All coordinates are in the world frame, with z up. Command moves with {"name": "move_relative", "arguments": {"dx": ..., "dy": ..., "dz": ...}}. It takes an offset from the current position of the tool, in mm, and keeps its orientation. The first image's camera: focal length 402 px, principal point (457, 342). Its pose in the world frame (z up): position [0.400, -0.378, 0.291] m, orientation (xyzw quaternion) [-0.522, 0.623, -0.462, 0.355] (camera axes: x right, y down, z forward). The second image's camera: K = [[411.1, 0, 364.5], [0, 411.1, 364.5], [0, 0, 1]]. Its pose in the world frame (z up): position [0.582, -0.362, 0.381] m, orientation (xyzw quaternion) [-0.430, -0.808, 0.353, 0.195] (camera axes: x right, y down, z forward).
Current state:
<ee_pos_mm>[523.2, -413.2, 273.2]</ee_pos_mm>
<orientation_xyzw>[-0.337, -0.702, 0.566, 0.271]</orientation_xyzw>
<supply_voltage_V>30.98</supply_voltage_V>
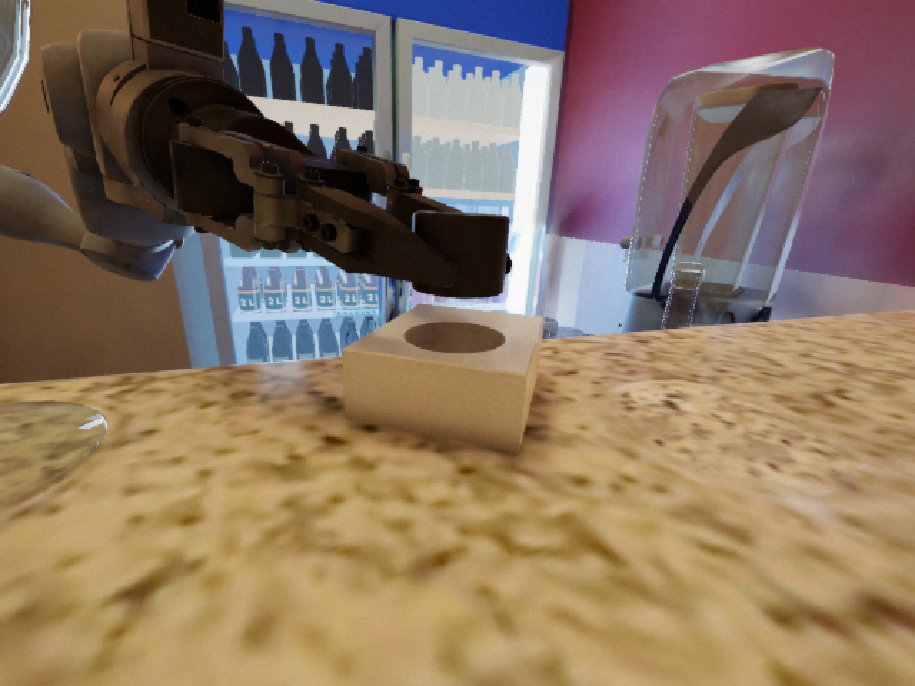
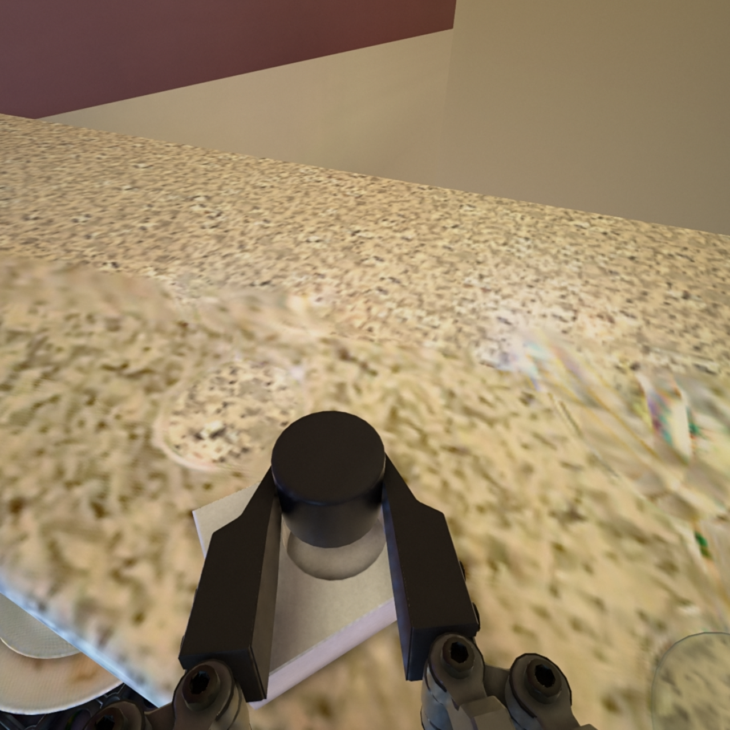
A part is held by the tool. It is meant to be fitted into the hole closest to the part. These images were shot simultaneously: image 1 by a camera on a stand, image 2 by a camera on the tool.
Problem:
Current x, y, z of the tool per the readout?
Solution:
[523.2, -413.2, 273.2]
